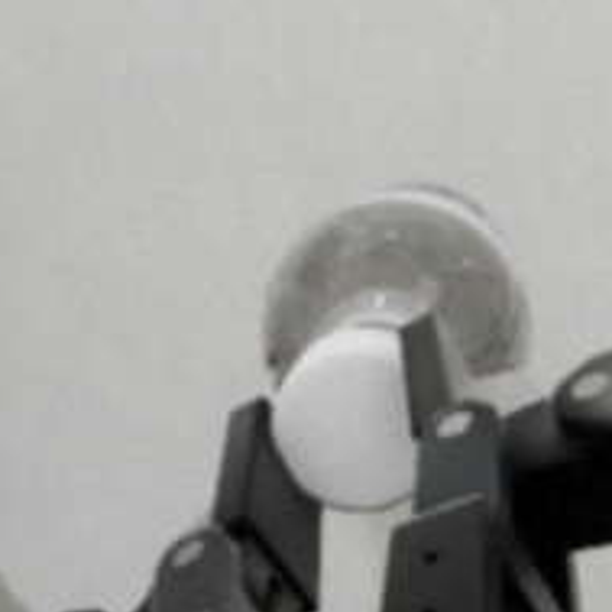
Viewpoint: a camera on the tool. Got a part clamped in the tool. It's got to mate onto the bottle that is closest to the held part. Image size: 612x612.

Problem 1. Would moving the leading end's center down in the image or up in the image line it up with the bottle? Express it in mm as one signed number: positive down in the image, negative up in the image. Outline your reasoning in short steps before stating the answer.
Leading end at [365, 410], bottle at [380, 371]
Gap along the axis ≈ 26.1 mm
Pushed straight on, it lands at [377, 380]
Its miss has a component of 8.3 px down in the image
Scale that way ≈ 4.79 px/mm
Offset = 8.3 / 4.79 = 1.7 mm
So: -1.7
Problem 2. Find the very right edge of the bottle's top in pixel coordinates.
[459, 372]
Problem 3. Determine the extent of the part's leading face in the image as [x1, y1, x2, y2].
[282, 327, 449, 490]
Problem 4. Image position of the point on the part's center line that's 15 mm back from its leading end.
[357, 432]
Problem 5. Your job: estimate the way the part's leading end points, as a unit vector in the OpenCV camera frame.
[0.05, -0.24, 0.97]
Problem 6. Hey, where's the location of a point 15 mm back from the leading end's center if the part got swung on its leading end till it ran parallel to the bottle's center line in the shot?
[357, 431]
